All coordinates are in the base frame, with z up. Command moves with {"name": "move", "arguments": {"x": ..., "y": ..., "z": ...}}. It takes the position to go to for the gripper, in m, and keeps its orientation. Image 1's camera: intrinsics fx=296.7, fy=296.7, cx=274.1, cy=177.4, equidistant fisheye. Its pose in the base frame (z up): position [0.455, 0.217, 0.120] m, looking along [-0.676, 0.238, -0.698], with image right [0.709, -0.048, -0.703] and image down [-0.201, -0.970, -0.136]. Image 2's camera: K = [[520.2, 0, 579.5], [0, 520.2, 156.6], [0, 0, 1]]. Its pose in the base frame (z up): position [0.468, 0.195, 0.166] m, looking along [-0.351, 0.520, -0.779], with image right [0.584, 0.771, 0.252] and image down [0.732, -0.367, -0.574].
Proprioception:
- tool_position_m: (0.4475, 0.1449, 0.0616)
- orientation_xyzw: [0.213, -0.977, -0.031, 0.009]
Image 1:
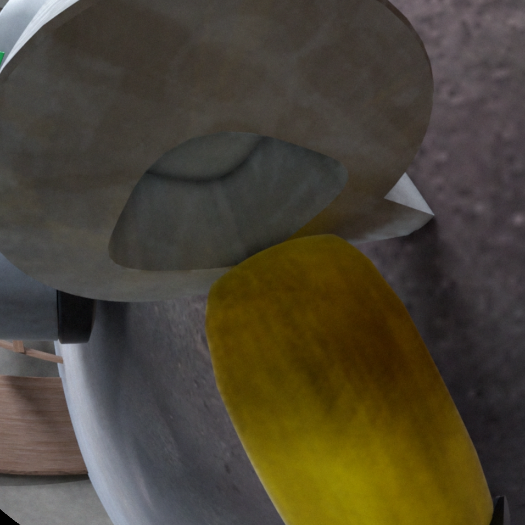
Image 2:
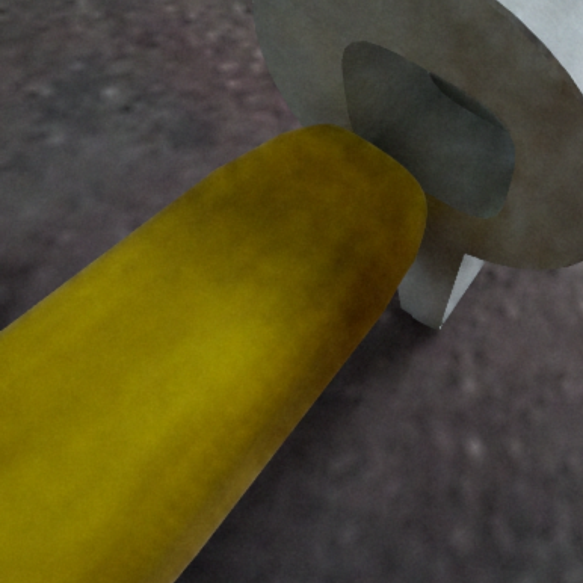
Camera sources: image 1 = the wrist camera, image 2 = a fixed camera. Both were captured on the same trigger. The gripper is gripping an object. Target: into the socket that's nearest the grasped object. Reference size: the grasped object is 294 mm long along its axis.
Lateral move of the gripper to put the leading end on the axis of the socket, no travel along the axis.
{"name": "move", "arguments": {"x": 0.4545, "y": 0.1485, "z": 0.0754}}

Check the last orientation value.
[0.213, -0.977, -0.031, 0.009]
